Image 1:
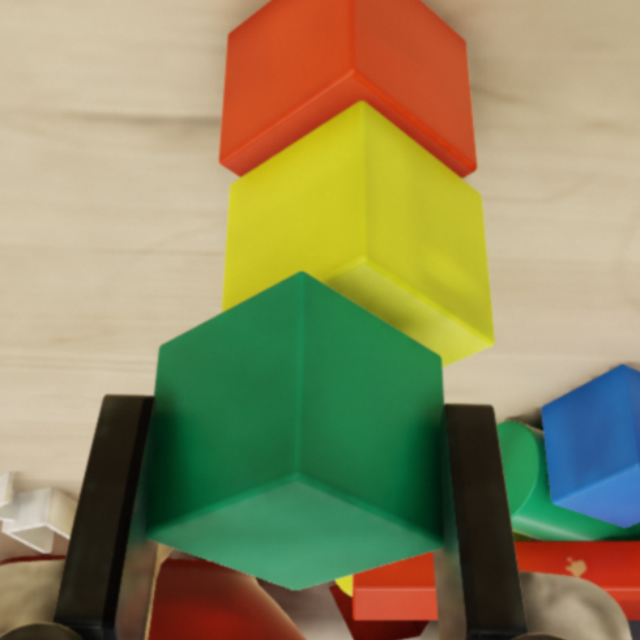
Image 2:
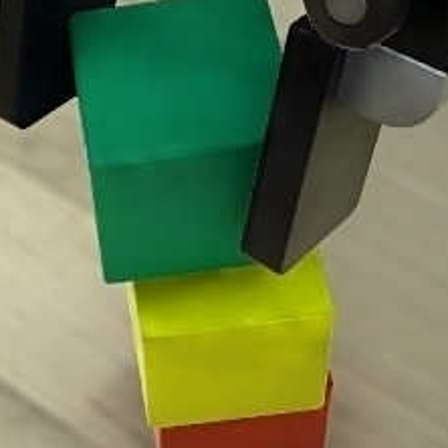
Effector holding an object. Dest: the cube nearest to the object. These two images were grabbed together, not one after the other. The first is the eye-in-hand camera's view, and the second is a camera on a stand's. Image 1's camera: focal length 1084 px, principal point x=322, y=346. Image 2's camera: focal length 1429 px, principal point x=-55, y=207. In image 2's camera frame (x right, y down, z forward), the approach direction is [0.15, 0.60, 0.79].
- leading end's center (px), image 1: x=301, y=349
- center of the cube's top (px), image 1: x=358, y=342
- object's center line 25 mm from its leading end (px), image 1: x=296, y=512
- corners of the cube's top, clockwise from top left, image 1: x=216, y=336, x=364, y=258, x=498, y=347, x=353, y=409
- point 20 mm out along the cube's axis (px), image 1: x=359, y=465
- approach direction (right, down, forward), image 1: [0.01, -0.85, 0.52]
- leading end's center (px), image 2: x=185, y=196
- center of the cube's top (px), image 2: x=221, y=244
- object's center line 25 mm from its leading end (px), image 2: x=180, y=90
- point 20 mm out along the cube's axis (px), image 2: x=221, y=163
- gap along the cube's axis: 3.0 mm
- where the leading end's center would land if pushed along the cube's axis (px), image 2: x=185, y=208
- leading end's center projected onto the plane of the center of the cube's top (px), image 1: x=301, y=331
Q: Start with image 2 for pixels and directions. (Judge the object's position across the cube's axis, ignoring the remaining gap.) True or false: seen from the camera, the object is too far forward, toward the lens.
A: False
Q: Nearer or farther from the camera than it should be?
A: farther
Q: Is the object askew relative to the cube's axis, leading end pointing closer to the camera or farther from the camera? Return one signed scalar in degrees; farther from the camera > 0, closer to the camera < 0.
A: 0
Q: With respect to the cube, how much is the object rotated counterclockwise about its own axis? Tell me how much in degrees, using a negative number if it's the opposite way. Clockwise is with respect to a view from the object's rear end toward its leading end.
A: 0
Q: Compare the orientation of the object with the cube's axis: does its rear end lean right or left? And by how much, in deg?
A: left, 1°
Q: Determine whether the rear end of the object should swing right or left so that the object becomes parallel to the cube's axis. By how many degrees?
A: right, 1°
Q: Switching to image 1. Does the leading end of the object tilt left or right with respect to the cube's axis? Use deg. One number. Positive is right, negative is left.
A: 0
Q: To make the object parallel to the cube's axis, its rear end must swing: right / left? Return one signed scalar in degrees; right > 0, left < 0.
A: 0
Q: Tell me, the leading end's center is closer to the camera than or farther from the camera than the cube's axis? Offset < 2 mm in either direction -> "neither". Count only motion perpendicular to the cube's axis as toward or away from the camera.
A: closer
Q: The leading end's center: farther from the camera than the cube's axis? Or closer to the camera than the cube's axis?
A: closer
